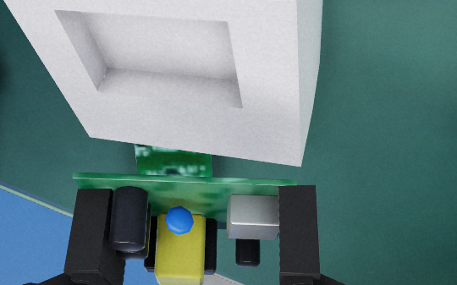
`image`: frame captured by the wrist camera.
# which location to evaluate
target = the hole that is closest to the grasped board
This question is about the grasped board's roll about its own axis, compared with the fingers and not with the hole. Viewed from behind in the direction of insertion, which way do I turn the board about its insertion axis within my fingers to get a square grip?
Anticlockwise
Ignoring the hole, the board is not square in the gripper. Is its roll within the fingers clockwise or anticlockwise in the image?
Clockwise
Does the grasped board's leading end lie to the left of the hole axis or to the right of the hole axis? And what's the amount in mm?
Right, 20.0 mm
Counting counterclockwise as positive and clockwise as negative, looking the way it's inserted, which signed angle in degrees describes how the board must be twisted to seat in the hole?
11.1°
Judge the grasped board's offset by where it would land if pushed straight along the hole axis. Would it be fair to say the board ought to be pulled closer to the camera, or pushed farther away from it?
pushed
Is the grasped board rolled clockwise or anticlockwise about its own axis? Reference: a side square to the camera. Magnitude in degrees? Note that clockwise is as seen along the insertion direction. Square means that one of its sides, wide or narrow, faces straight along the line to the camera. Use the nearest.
Anticlockwise, 1.8°
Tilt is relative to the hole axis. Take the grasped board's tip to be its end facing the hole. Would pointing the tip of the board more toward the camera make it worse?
Yes
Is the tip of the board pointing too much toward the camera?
Yes
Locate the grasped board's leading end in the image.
(185, 202)
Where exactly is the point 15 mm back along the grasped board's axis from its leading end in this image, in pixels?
(183, 263)
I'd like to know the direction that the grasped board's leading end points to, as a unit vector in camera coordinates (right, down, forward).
[0.04, -0.93, 0.37]
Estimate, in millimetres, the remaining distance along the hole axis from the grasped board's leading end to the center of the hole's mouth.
42.9 mm
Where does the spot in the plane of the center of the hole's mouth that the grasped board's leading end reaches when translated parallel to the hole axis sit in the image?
(226, 65)
